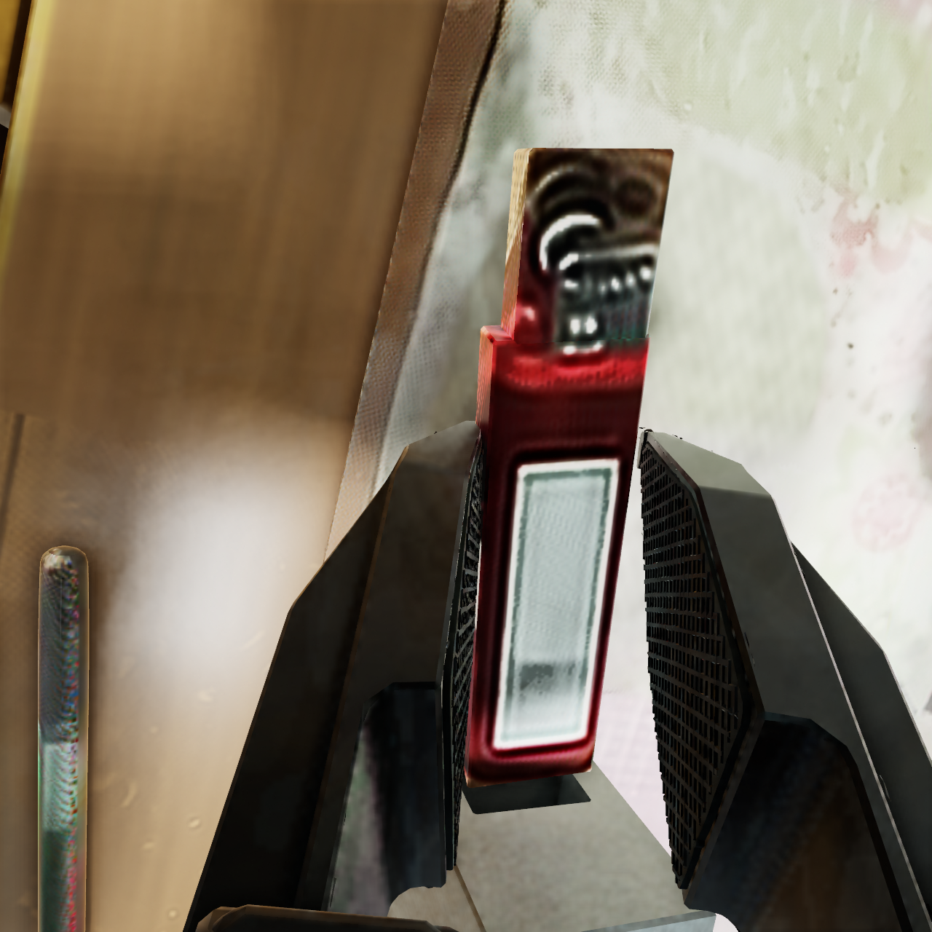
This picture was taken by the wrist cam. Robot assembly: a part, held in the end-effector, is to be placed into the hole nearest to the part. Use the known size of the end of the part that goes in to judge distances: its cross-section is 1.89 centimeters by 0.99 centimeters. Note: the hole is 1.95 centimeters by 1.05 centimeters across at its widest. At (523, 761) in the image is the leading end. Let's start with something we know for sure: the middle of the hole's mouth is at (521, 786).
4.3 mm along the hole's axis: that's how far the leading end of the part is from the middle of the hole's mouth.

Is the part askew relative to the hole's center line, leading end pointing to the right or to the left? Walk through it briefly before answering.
Leading end at (523, 761)
50 mm back along its center line: (547, 457)
If it were straight, that would be at (575, 442)
The difference has a component of 24.9 px to the left
At about 7.52 px/mm, that's 24.9 / 7.52 = 3.3 mm
Its rear end leans asin(3.3 / 50) = 4° that way, so its leading end points to the right
=> Right

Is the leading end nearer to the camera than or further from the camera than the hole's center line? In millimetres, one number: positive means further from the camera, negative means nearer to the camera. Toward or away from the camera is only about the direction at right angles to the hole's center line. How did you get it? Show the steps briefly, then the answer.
Leading end at (523, 761), hole at (521, 786)
Gap along the axis ≈ 4.3 mm
Pushed straight in, it lands at (519, 786)
Its miss has a component of 1.3 px nearer to the camera
Scale that way ≈ 3.85 px/mm
Offset = 1.3 / 3.85 = 0.3 mm
=> -0.3

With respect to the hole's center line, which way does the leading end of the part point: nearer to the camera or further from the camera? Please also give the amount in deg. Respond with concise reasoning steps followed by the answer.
If it were straight, the part would be seen about 58° from end-on
It's seen about 47° from end-on
Its rear end leans 58 - 47 = 11° nearer to the camera, so its leading end points further from the camera
=> Further, 11°

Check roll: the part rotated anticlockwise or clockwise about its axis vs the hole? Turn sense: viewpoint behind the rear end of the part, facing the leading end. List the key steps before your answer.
Across its leading end, its midline runs from (462, 767) to (582, 756)
Matched to the hole, that would run from (465, 774) to (579, 749)
So it's rolled about 9° clockwise
=> Clockwise

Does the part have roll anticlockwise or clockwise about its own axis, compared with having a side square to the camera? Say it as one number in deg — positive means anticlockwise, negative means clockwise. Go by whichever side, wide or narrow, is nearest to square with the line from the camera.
+16

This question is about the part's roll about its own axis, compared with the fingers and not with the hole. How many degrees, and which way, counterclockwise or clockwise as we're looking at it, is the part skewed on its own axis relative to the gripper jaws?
13 degrees counterclockwise

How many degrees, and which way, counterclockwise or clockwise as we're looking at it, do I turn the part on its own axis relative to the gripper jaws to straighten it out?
13 degrees clockwise
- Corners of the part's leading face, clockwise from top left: (457, 744), (574, 734), (592, 780), (467, 791)
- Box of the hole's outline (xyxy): [451, 761, 593, 814]
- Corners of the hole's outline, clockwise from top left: (451, 771), (563, 761), (593, 801), (473, 814)
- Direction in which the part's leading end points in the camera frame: [-0.03, 0.93, 0.38]
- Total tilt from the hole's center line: 11°
